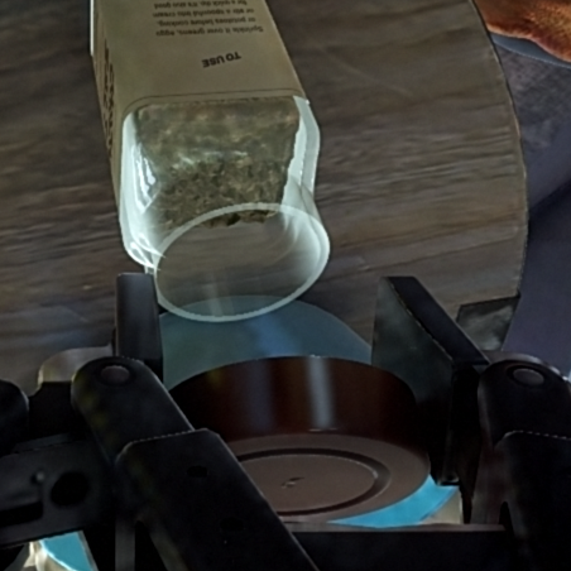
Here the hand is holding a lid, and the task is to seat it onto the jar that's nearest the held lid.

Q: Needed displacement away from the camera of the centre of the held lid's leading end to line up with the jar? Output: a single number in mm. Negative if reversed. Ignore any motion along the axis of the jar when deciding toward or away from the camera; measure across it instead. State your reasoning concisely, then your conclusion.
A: Leading end at (281, 413), jar at (238, 266)
Gap along the axis ≈ 37.7 mm
Pushed straight on, it lands at (235, 248)
Its miss has a component of 18.4 px towards the camera
Scale that way ≈ 3.0 px/mm
Offset = 18.4 / 3.0 = 6.1 mm
Answer: +6.1
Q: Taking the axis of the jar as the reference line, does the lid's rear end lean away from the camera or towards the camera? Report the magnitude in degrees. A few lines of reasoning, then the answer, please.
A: Leading end at (281, 413)
10 mm back along its center line: (288, 470)
If it were straight, that would be at (297, 467)
The difference has a component of 1.9 px away from the camera
At about 2.66 px/mm, that's 1.9 / 2.66 = 0.7 mm
Its rear end leans asin(0.7 / 10) = 4° that way, so its leading end points towards the camera
Answer: away, 4°
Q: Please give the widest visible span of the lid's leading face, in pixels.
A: 262 px
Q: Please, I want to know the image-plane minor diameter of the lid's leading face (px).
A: 104 px
